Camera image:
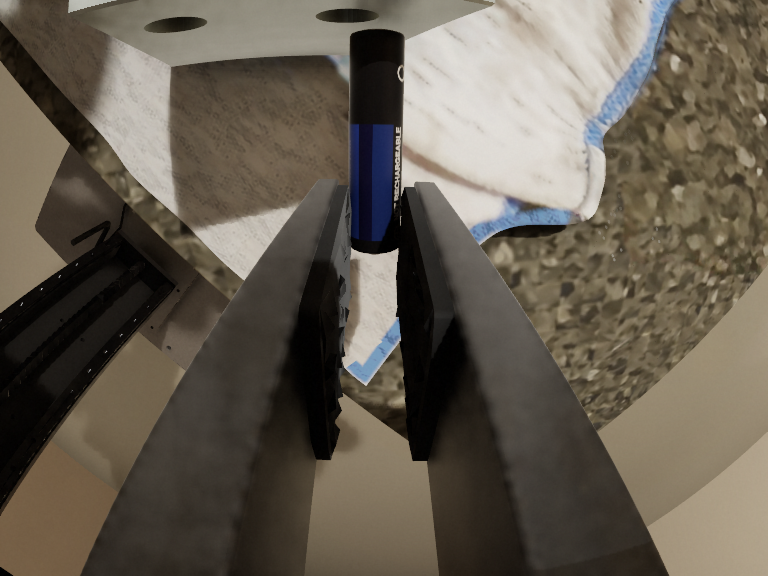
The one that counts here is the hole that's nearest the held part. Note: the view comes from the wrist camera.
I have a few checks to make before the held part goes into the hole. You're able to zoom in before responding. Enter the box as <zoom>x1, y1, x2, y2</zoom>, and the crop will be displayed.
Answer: <zoom>230, 0, 480, 250</zoom>
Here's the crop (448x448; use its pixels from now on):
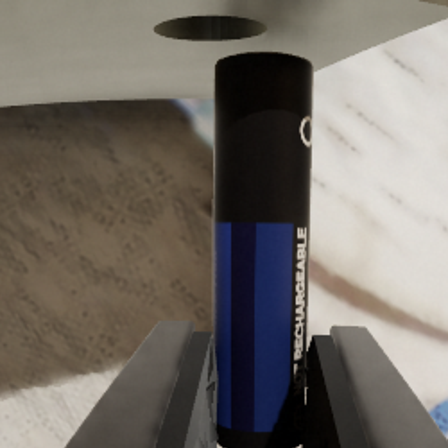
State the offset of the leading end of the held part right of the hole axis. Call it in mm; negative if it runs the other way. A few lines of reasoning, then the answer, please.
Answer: Leading end at (264, 58), hole at (210, 29)
Gap along the axis ≈ 2.7 mm
Pushed straight in, it lands at (264, 34)
Its miss has a component of 54.5 px right
Scale that way ≈ 9.81 px/mm
Offset = 54.5 / 9.81 = 5.6 mm
=> +5.6
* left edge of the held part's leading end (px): (214, 58)
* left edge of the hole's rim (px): (153, 30)
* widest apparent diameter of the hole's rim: 113 px
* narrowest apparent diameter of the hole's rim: 26 px
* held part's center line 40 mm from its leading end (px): (259, 417)
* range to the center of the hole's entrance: 7.7 cm
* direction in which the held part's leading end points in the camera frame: [0.02, -0.91, -0.42]
